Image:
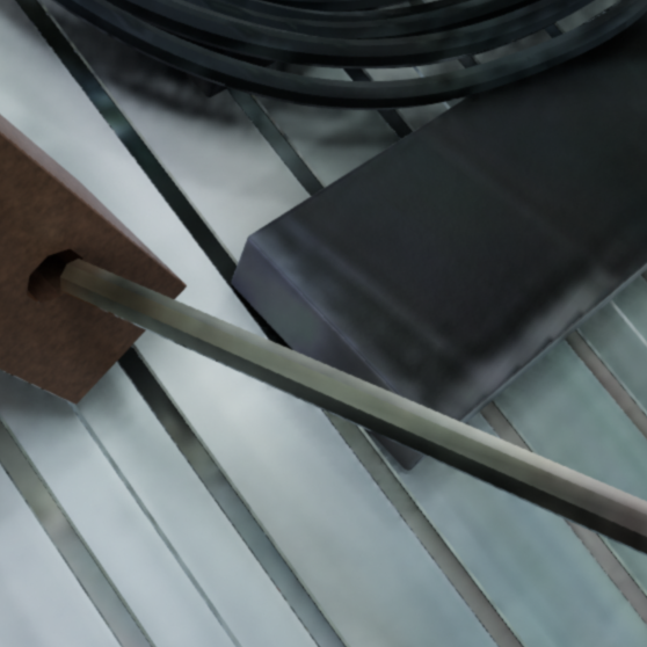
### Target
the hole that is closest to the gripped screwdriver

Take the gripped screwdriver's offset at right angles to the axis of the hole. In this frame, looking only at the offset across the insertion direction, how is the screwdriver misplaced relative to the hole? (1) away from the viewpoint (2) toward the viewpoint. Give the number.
2

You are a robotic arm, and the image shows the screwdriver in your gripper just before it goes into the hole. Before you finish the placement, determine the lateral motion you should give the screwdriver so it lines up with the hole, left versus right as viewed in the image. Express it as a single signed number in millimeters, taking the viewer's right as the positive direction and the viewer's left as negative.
-2 mm

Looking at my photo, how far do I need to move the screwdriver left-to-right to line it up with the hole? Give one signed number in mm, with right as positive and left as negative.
-2 mm

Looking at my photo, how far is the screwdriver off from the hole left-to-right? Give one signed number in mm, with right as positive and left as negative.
+2 mm

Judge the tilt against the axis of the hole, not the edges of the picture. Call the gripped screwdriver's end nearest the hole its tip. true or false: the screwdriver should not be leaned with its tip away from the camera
true

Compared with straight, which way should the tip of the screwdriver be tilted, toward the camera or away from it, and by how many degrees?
Toward the camera, 8.9°

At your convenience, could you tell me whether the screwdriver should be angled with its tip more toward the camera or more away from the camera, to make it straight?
Toward

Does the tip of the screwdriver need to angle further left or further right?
Further right

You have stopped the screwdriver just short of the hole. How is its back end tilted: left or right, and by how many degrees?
Right, 16.8°

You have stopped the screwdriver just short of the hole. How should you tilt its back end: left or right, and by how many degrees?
Left, 16.8°
